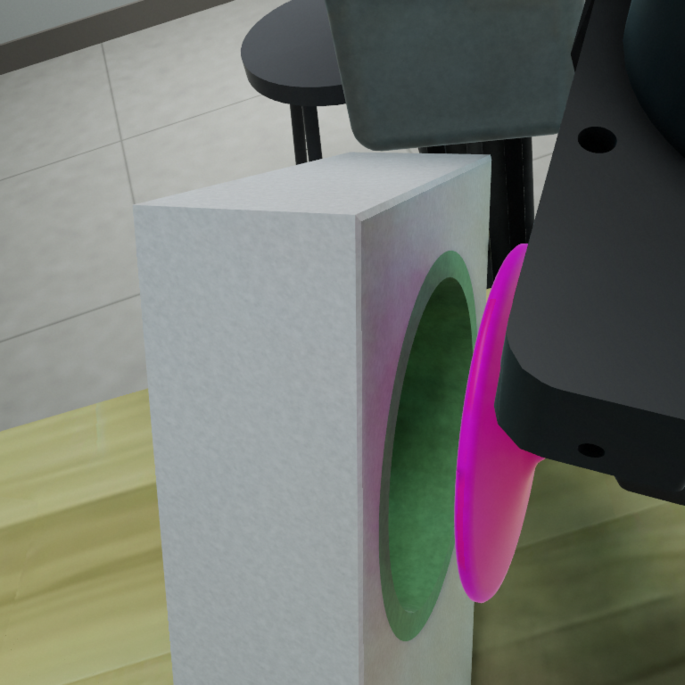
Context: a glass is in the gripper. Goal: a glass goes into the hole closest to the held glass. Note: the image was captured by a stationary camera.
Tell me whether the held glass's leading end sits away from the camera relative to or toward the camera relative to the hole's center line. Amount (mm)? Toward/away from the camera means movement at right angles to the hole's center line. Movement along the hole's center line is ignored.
toward, 19 mm
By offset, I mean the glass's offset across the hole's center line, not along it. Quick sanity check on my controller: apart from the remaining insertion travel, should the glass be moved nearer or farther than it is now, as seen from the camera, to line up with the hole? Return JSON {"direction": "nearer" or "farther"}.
{"direction": "farther"}
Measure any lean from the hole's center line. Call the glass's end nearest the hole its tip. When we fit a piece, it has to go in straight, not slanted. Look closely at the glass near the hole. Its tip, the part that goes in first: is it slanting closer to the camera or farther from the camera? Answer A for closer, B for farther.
B
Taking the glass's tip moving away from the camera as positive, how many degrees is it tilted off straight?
3°
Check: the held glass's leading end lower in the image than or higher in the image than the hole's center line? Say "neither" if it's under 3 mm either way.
higher
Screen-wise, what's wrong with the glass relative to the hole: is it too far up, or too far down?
It's too far up on the screen.
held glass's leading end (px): [502, 420]
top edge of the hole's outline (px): [457, 280]
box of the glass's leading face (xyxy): [452, 243, 538, 600]
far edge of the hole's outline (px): [468, 444]
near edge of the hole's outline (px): [393, 440]
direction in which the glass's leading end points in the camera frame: [-0.92, -0.11, 0.38]
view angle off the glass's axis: 79°
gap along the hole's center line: 18 mm
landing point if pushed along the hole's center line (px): [422, 410]
